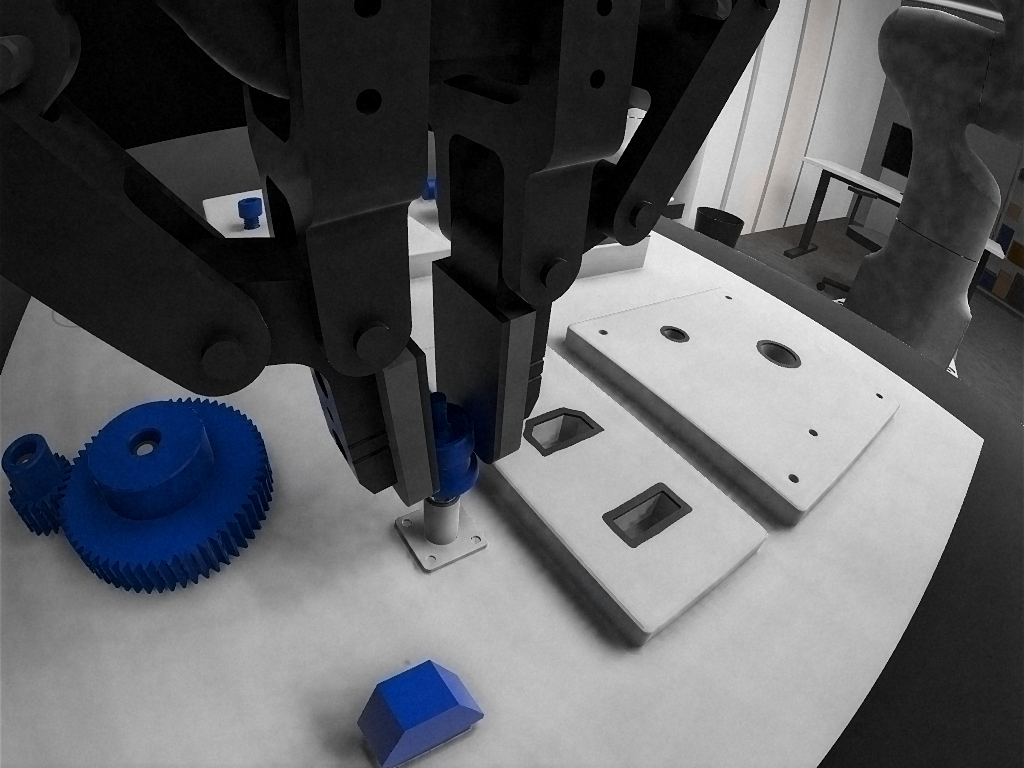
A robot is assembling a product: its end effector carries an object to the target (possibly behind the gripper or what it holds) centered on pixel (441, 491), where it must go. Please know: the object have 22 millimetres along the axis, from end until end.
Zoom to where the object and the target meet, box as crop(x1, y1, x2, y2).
crop(320, 330, 530, 540)
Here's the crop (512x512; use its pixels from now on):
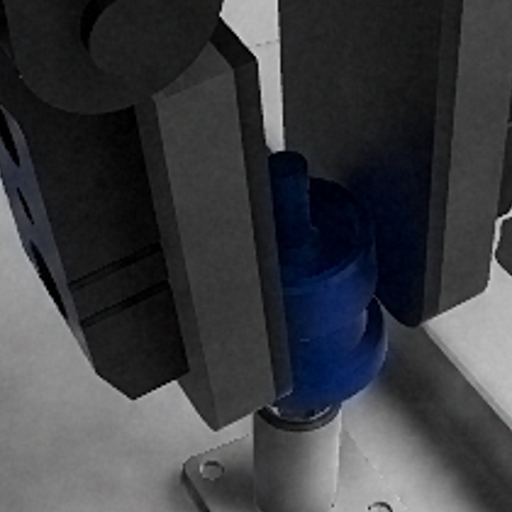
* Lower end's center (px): x=305, y=347
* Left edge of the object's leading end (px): x=223, y=349
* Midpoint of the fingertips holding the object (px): x=285, y=234
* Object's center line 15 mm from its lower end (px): x=290, y=229
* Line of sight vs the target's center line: 42 degrees
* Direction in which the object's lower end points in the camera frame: [-0.02, 0.75, 0.66]
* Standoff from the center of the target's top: 6.1 mm
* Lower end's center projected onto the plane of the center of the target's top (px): x=303, y=393
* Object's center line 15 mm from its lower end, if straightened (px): x=310, y=219
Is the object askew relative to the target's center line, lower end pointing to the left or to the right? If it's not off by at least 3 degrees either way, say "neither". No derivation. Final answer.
Right
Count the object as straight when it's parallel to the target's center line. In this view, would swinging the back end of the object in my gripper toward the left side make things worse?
Yes
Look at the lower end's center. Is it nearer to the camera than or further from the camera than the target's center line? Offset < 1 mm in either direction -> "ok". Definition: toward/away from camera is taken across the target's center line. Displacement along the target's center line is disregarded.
ok
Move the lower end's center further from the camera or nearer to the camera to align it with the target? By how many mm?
0.0 mm
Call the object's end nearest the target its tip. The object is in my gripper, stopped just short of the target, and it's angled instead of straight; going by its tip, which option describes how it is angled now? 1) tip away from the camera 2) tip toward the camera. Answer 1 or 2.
1
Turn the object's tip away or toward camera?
toward
